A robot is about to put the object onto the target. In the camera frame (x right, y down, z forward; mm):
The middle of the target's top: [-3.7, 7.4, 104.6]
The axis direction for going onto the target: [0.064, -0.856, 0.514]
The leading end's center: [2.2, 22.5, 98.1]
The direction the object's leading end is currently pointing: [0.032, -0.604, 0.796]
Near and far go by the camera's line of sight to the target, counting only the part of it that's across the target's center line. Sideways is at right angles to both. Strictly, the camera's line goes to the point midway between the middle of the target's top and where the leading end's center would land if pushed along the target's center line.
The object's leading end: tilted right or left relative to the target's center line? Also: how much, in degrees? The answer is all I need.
1 degree left
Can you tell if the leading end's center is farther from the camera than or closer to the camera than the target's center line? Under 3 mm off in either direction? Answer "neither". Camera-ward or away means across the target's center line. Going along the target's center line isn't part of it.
neither
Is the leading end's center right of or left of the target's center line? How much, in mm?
7.0 mm right
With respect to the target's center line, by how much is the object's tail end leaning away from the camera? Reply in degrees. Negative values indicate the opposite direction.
-22
